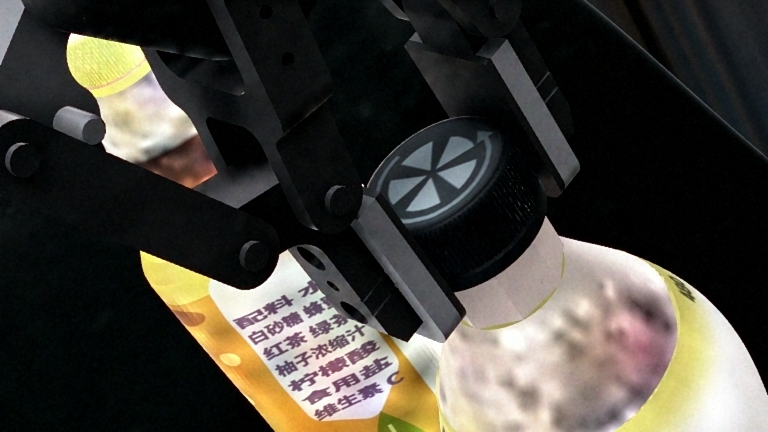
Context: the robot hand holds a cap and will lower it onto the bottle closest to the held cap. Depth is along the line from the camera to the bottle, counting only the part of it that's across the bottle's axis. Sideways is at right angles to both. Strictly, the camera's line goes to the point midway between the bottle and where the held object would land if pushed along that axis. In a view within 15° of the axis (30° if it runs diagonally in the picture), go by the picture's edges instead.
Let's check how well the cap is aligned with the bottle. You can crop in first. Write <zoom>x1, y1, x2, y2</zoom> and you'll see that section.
<zoom>350, 130, 590, 370</zoom>
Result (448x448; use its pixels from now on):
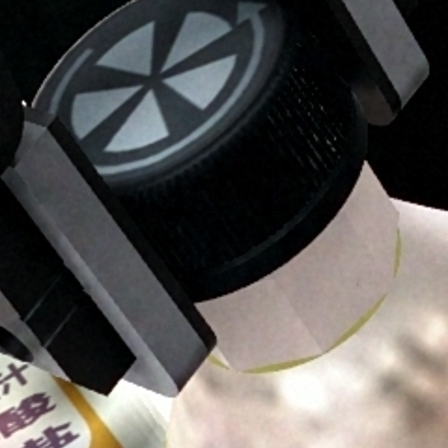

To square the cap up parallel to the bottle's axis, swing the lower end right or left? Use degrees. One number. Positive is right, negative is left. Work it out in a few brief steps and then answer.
Lower end at (229, 187)
10 mm back along its center line: (183, 121)
If it were straight, that would be at (187, 123)
The difference has a component of 2.9 px left
At about 9.99 px/mm, that's 2.9 / 9.99 = 0.3 mm
Its top leans asin(0.3 / 10) = 2° that way, so its lower end points right
=> -2

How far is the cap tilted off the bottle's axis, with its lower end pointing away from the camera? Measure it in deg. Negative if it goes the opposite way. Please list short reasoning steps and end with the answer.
If it were straight, the cap would be seen about 50° from end-on
It's seen about 54° from end-on
Its top leans 54 - 50 = 4° farther from the camera, so its lower end points closer to the camera
=> -4

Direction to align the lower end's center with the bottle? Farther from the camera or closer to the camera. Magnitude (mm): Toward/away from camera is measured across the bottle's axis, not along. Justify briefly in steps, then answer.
Lower end at (229, 187), bottle at (238, 199)
Gap along the axis ≈ 2.0 mm
Pushed straight on, it lands at (237, 199)
Its miss has a component of 0.2 px closer to the camera
Scale that way ≈ 6.37 px/mm
Offset = 0.2 / 6.37 = 0.0 mm
=> 0.0 mm

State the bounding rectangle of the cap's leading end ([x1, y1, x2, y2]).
[94, 73, 368, 307]

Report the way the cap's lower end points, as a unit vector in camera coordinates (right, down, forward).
[0.49, 0.66, 0.56]

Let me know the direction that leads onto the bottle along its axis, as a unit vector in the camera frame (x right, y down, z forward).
[0.45, 0.64, 0.62]

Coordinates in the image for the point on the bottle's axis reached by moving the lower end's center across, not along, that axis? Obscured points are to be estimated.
(230, 186)

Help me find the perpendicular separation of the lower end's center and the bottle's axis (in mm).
0.1
